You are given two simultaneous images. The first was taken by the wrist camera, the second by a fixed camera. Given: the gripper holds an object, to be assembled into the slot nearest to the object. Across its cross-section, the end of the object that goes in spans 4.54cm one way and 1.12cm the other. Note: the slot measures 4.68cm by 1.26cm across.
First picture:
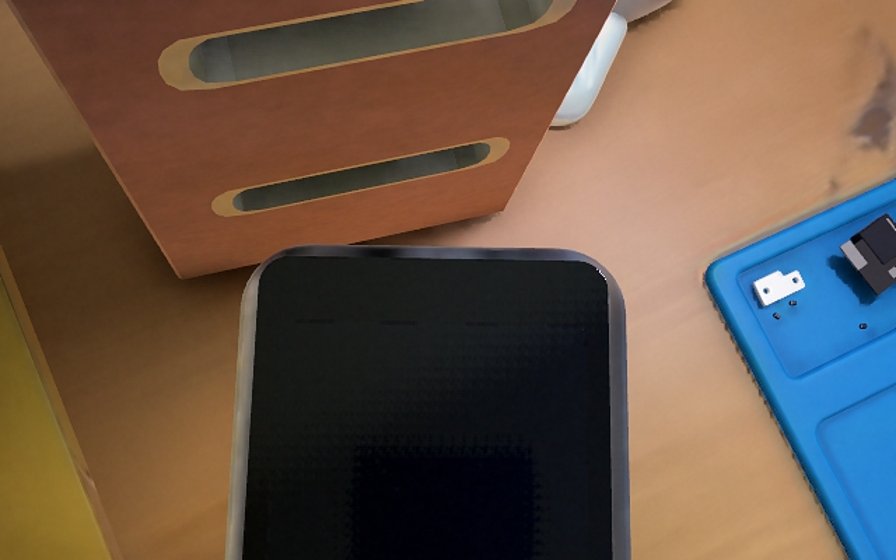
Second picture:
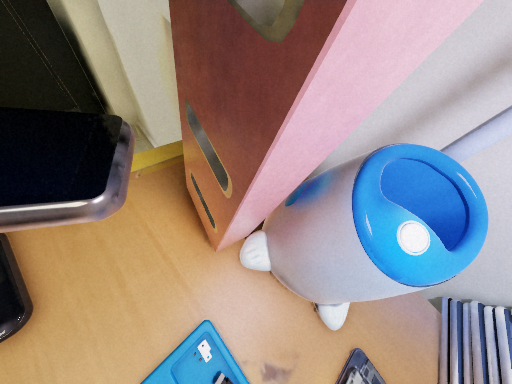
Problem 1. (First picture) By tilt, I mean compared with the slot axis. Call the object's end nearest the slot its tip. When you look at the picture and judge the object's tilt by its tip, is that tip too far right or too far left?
The tip is too far right.

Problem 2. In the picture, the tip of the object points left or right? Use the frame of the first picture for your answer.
right
